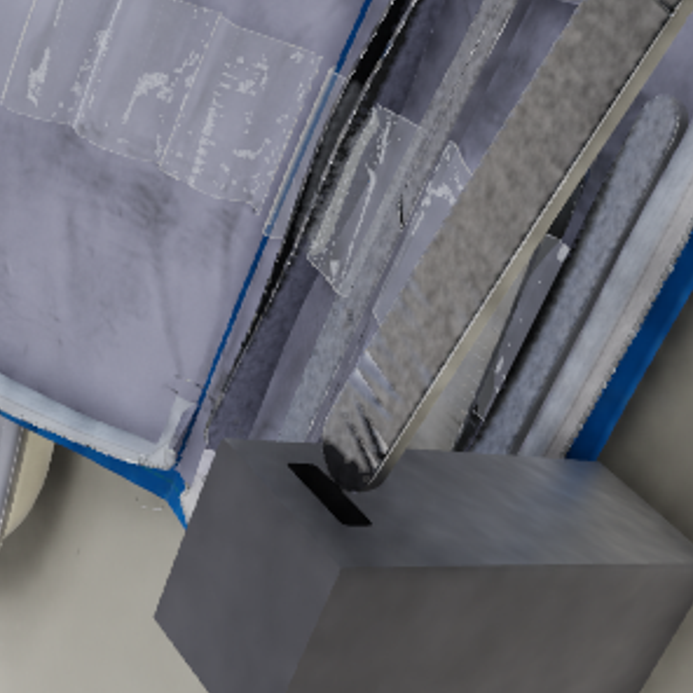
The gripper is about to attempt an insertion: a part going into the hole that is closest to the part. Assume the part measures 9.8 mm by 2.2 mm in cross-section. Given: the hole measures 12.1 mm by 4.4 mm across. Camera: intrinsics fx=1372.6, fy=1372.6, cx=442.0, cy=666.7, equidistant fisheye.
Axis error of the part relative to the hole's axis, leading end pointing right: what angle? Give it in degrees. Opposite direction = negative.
-6

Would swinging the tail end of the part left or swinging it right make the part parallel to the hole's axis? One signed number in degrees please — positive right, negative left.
-6

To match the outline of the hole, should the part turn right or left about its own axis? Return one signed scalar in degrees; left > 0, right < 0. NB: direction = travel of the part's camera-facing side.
3

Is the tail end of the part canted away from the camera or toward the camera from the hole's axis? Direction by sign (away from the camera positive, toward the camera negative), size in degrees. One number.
-16

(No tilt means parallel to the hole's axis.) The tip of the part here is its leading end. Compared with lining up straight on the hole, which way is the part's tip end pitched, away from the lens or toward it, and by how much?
Away from the lens, 16°

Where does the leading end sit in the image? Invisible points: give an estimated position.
(337, 477)

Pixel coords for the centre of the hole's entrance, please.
(329, 493)

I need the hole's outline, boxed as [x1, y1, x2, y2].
[284, 462, 375, 526]

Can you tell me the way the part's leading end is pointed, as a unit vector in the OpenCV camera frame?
[-0.45, 0.57, 0.69]

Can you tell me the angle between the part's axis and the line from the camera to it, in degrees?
50

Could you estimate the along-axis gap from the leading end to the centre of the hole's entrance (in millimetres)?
2.2

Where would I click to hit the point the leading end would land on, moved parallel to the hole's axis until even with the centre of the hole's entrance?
(330, 494)
